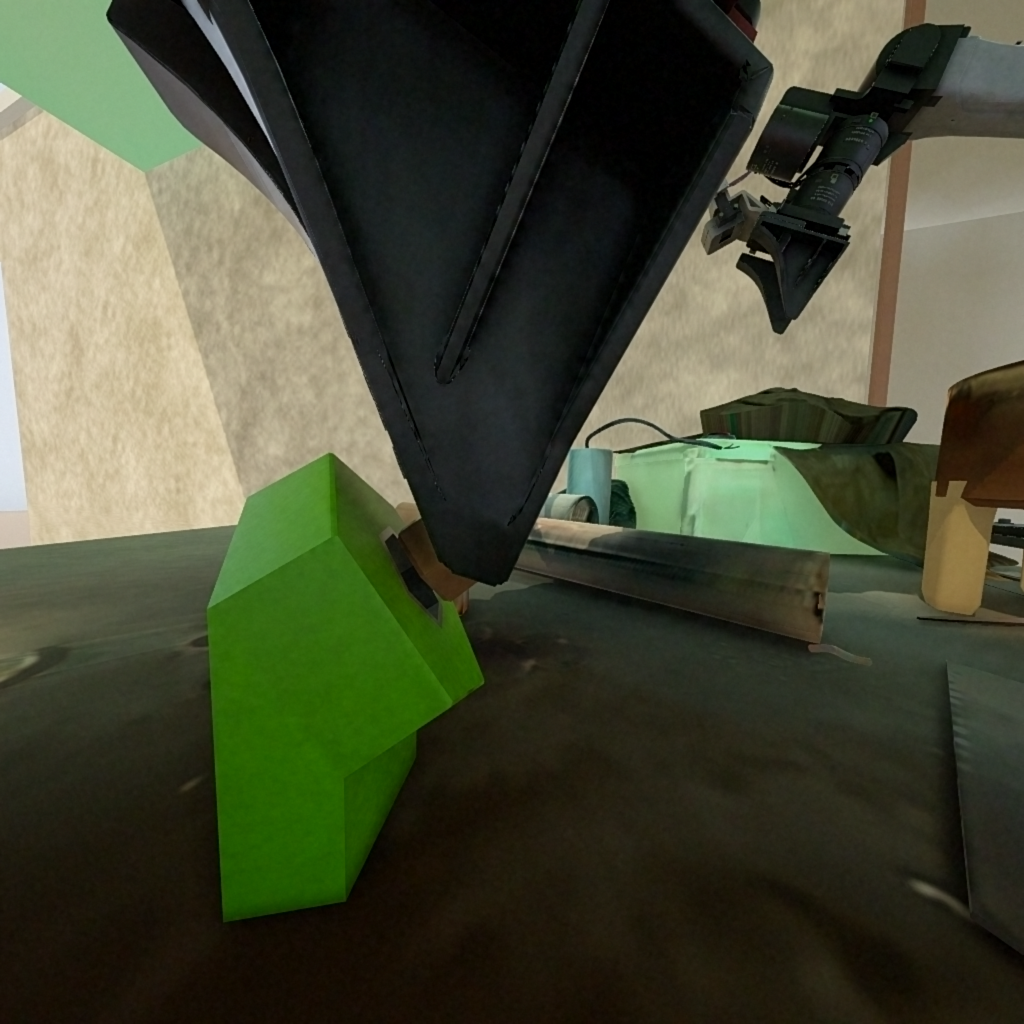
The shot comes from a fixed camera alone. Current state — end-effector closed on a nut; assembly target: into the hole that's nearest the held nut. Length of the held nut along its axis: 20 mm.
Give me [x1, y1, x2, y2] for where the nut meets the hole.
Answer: [310, 480, 500, 670]
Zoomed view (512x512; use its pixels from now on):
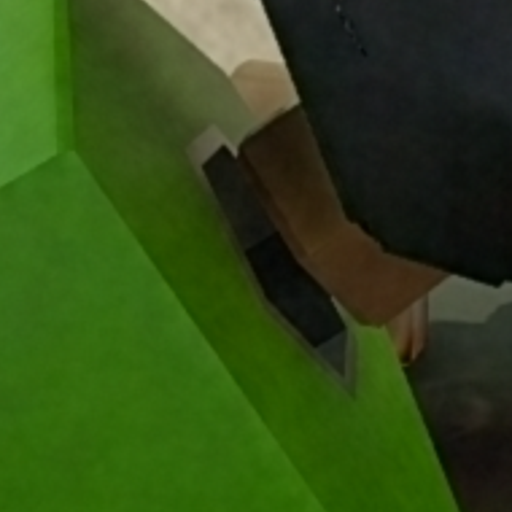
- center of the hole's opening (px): [280, 255]
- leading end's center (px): [300, 232]
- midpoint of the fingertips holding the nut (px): [321, 190]
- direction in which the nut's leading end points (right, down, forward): [-0.80, 0.58, -0.14]
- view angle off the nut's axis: 81°
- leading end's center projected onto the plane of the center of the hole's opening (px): [271, 249]
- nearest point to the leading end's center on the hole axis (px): [309, 237]
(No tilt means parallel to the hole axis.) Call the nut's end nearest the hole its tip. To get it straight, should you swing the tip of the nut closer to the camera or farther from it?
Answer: farther
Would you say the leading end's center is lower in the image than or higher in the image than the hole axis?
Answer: higher
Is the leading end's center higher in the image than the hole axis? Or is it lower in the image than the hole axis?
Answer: higher
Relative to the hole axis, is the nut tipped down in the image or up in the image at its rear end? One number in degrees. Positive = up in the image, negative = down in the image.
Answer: 4
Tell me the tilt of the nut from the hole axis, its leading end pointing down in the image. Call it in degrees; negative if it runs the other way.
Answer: 4
